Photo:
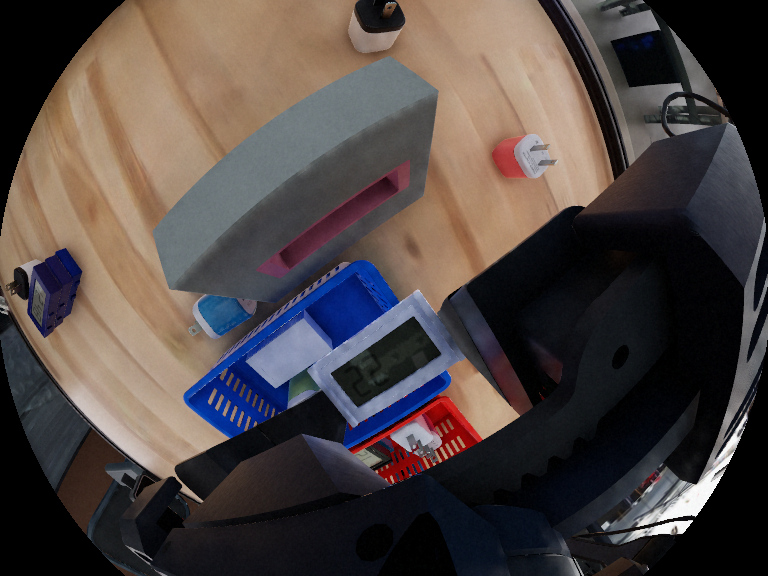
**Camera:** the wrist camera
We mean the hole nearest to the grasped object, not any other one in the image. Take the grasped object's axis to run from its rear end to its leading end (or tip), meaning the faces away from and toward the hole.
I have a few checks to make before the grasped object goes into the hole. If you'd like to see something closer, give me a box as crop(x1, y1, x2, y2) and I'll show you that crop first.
crop(140, 120, 490, 470)
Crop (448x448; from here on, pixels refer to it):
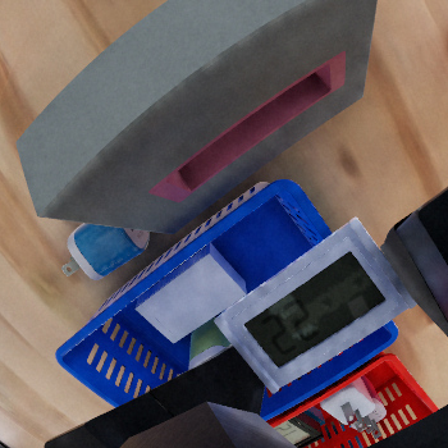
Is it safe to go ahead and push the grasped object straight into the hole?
Not yet. Tilt the grasped object's rear end 6° closer to the camera, pivoting on its leading end. Turn it 7° clockwise, as seen from its rear end. Shift the grasped object 18 mm right and 9 mm closer to the camera. Then guide it straight in.
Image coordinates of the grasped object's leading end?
(283, 269)
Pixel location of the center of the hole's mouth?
(253, 130)
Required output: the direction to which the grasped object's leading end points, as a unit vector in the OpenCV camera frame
[-0.59, -0.81, 0.03]
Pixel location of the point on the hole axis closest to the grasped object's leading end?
(329, 235)
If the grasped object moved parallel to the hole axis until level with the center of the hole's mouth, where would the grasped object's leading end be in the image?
(215, 168)
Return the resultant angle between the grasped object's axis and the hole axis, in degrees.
6°
